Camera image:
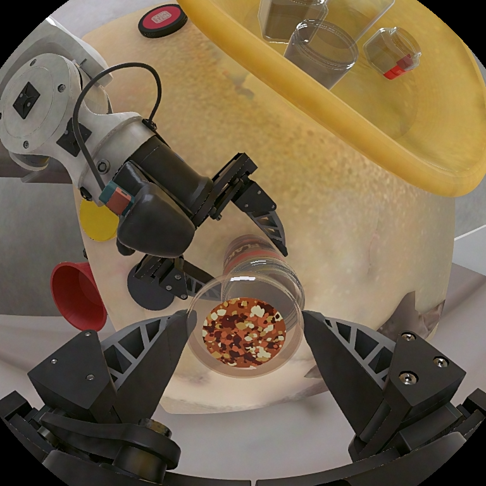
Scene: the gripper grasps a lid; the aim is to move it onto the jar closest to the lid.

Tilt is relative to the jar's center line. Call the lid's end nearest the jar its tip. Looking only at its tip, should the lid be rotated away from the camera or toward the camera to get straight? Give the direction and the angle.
Toward the camera, 7°
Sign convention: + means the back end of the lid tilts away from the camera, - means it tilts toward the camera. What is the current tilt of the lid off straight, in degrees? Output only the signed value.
-7
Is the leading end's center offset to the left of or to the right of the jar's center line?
Left
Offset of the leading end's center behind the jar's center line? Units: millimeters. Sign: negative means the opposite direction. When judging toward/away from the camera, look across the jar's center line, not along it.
-7.9
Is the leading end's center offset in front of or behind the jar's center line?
In front
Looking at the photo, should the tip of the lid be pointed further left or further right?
It should be pointed further left.
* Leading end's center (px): (244, 325)
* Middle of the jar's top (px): (266, 309)
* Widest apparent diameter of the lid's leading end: 113 px
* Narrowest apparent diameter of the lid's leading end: 98 px
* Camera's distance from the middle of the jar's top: 14.6 cm
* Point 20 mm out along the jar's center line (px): (271, 325)
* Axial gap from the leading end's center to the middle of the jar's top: 24.9 mm
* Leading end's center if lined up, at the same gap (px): (272, 329)
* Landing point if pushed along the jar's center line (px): (241, 304)
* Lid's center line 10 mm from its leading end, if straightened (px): (245, 335)
